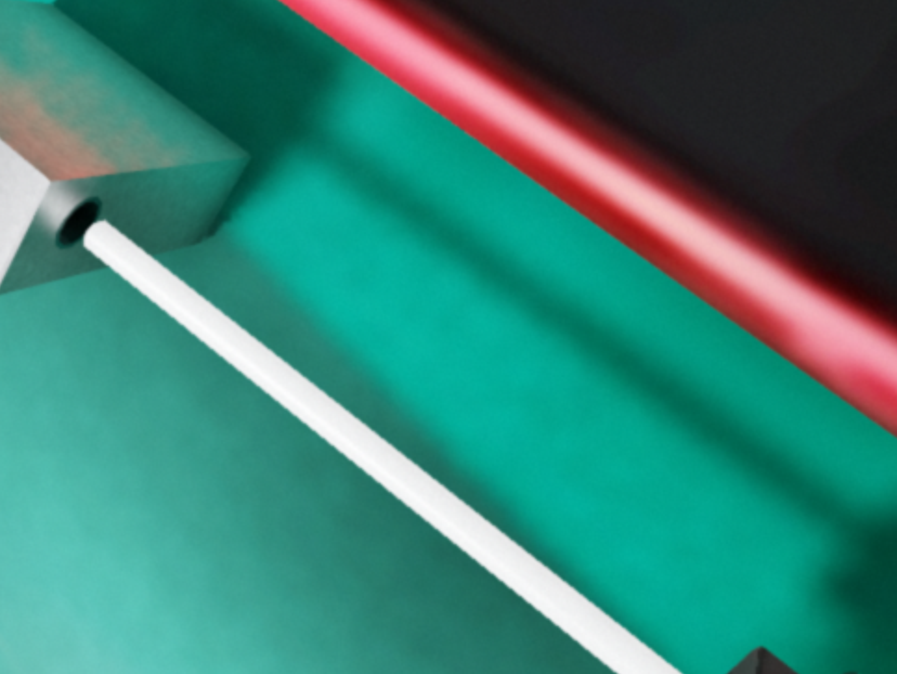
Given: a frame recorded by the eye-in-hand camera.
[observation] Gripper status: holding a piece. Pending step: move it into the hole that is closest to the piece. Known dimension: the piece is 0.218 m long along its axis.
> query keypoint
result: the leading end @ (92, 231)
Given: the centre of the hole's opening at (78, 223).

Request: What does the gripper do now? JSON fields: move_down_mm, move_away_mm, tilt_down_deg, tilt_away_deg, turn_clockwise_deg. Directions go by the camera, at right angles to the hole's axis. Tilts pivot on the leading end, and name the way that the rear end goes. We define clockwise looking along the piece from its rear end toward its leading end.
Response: {"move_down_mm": 0.3, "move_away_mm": -2.5, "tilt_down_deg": 1, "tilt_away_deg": -1, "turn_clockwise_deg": 0}
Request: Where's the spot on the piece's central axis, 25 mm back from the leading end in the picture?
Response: (226, 337)
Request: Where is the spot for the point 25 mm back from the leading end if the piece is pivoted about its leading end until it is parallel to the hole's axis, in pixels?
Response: (222, 341)
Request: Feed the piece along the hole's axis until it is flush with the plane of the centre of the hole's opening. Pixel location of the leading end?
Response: (85, 226)
